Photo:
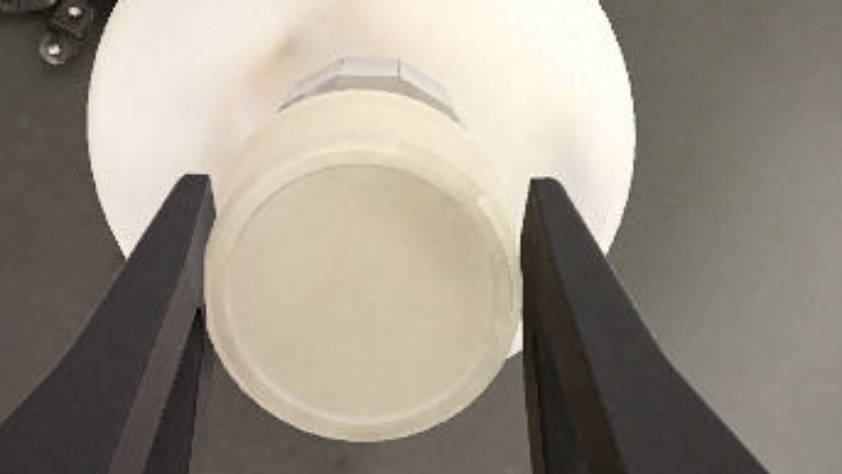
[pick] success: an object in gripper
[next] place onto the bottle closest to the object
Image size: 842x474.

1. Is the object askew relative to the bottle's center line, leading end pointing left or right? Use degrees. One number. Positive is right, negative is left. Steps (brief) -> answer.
Leading end at (364, 233)
20 mm back along its center line: (362, 282)
If it were straight, that would be at (361, 279)
The difference has a component of 0.6 px right
At about 8.54 px/mm, that's 0.6 / 8.54 = 0.1 mm
Its rear end leans asin(0.1 / 20) = 0° that way
Answer: 0

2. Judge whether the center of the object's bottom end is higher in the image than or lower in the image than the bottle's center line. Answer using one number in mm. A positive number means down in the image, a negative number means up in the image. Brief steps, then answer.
Leading end at (364, 233), bottle at (366, 187)
Gap along the axis ≈ 5.4 mm
Pushed straight on, it lands at (364, 222)
Its miss has a component of 35.4 px down in the image
Scale that way ≈ 7.0 px/mm
Offset = 35.4 / 7.0 = 5.1 mm
Answer: 5.1

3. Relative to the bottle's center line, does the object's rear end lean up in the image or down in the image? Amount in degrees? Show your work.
Leading end at (364, 233)
20 mm back along its center line: (362, 282)
If it were straight, that would be at (361, 279)
The difference has a component of 3.2 px down in the image
At about 8.21 px/mm, that's 3.2 / 8.21 = 0.4 mm
Its rear end leans asin(0.4 / 20) = 1° that way, so its leading end points up in the image
Answer: 1° down
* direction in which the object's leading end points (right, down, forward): [-0.03, -0.19, 0.98]
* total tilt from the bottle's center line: 1°
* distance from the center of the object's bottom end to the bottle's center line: 5.1 mm
